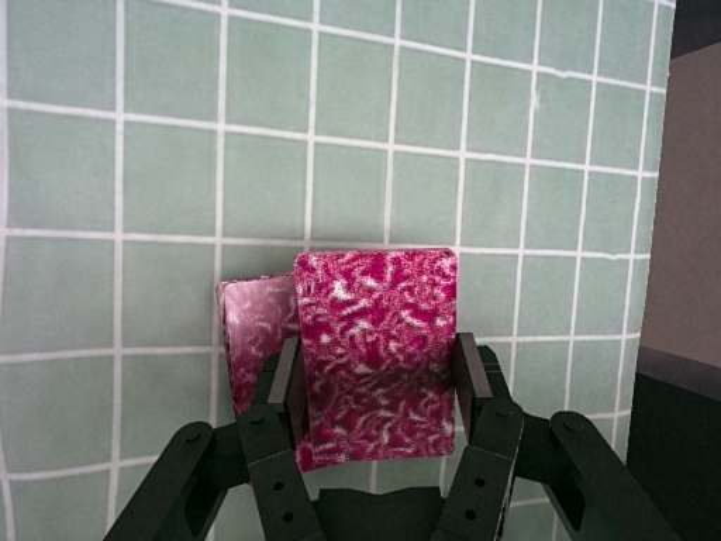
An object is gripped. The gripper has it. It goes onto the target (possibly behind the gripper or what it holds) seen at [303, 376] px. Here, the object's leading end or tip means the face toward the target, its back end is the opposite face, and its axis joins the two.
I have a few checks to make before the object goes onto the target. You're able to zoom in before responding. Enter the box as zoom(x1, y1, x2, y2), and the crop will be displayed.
zoom(150, 101, 590, 541)
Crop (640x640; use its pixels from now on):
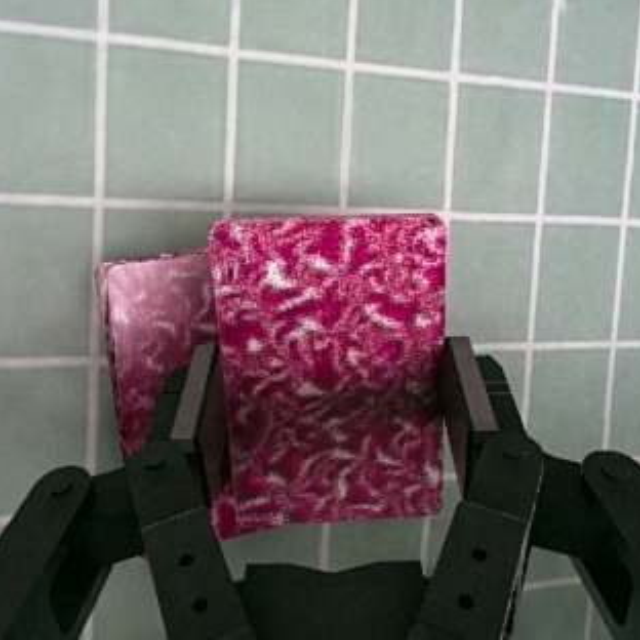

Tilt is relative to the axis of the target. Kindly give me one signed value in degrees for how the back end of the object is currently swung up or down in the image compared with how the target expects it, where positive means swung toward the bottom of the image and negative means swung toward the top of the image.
+12°

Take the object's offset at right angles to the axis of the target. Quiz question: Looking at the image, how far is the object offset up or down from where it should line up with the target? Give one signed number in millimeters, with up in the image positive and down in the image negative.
+14.3 mm

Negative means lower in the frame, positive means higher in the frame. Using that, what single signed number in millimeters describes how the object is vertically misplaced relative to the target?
+14.3 mm

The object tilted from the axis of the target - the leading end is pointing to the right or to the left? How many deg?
right, 20°

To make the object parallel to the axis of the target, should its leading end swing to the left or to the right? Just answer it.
left

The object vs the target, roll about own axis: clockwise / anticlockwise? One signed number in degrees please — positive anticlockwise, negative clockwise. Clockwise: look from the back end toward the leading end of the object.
1
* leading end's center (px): (332, 374)
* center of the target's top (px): (221, 399)
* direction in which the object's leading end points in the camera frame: [0.04, -0.30, 0.95]
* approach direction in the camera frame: [-0.31, -0.09, 0.94]
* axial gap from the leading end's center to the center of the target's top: 30.6 mm
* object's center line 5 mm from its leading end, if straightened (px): (338, 379)
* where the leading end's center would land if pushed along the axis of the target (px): (297, 347)
